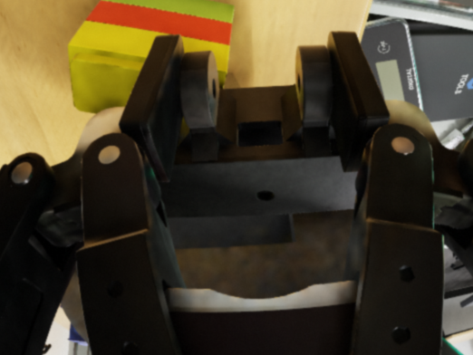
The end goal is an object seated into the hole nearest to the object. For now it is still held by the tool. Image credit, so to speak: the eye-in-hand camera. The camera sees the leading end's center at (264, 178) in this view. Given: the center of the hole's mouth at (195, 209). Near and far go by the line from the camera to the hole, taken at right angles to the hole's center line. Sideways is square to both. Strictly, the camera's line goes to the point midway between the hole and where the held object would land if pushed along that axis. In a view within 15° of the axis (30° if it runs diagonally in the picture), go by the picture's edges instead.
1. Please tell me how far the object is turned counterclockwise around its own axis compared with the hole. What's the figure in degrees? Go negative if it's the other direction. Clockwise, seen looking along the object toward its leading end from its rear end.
0

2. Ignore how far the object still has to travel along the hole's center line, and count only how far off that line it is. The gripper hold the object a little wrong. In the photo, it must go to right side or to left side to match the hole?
Left side

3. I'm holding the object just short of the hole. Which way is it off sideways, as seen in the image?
Right.

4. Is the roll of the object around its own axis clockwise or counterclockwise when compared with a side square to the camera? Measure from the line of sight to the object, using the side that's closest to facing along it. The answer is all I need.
Clockwise

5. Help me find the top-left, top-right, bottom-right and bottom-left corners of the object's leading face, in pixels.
(173, 150), (353, 139), (372, 207), (162, 221)

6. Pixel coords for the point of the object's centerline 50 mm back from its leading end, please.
(255, 71)

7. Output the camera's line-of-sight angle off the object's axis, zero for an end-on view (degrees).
37°

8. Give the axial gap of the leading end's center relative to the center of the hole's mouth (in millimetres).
11.1 mm

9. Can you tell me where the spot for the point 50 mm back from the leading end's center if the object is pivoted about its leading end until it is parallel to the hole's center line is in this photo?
(253, 72)

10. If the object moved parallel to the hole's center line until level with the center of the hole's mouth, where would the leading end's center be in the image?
(266, 194)
